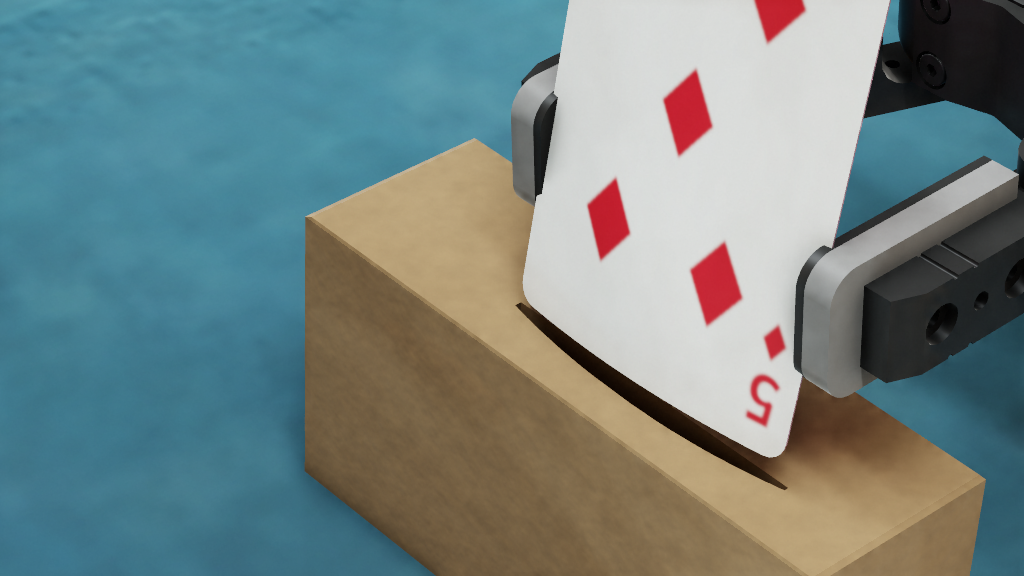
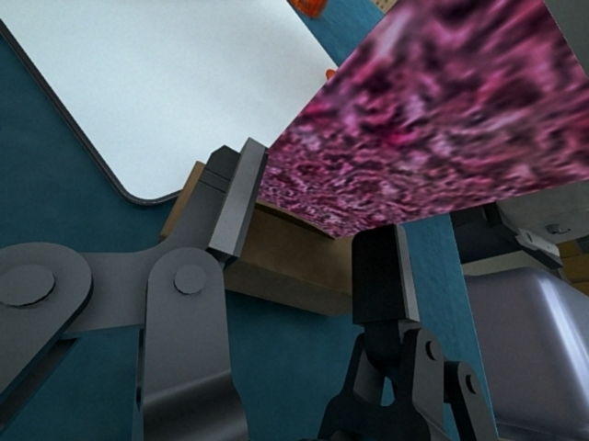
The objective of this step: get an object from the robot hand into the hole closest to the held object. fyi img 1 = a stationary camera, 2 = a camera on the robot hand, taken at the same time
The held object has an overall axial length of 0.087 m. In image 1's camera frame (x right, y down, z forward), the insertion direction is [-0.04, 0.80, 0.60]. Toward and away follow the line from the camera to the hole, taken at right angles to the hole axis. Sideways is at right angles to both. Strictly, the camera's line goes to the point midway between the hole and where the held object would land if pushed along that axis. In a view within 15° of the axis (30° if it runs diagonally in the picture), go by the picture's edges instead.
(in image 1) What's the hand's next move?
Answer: Swing the object's rear end 5.9 degrees left and 10.0 degrees toward the camera, pivoting on its leading end. Then push it straight in.
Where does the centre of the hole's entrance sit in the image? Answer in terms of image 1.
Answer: (640, 397)
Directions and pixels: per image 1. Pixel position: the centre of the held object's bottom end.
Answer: (639, 379)
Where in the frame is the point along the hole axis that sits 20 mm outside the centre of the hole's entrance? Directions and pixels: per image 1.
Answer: (649, 288)
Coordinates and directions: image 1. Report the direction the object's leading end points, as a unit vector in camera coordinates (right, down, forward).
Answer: [-0.16, 0.88, 0.45]
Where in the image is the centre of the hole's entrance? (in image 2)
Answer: (286, 217)
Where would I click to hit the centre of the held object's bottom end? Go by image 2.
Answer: (290, 214)
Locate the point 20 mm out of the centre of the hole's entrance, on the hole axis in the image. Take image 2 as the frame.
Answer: (310, 197)
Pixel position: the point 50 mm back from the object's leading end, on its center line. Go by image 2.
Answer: (378, 172)
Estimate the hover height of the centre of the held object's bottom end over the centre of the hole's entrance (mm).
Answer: 3 mm
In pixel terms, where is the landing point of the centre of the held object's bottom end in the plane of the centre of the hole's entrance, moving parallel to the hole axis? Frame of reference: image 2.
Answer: (287, 217)
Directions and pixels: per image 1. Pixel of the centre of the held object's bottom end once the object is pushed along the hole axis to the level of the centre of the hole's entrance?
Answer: (638, 397)
